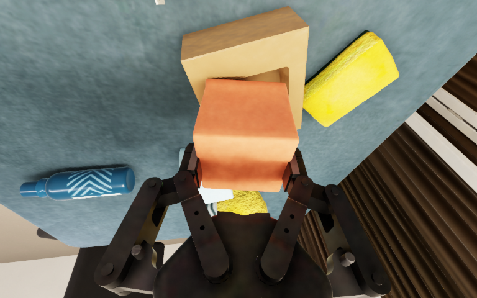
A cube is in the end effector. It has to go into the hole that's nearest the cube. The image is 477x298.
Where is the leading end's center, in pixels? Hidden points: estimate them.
x=243, y=111
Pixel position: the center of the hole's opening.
x=253, y=107
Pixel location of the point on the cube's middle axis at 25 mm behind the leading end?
x=243, y=128
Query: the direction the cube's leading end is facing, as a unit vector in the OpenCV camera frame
[0.02, -0.76, 0.65]
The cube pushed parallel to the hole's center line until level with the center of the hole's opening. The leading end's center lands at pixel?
x=242, y=106
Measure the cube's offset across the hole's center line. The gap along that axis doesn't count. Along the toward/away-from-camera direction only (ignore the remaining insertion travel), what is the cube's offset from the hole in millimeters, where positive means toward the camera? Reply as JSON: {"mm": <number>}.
{"mm": 6}
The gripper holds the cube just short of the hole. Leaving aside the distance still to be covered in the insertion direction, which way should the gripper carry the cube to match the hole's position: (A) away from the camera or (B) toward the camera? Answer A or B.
A
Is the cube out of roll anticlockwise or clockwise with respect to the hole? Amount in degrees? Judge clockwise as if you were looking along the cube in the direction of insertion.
13° clockwise
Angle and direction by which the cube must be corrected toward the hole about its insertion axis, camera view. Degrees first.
13° counterclockwise
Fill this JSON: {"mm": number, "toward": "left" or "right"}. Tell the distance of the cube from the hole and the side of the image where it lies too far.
{"mm": 11, "toward": "left"}
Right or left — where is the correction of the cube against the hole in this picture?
Right
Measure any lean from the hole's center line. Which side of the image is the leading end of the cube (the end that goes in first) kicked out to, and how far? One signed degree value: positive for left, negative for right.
-9°
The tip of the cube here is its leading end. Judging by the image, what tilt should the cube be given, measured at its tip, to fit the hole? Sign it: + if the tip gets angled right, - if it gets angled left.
-9°
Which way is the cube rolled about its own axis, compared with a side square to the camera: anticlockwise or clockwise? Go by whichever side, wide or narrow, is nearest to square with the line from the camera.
clockwise
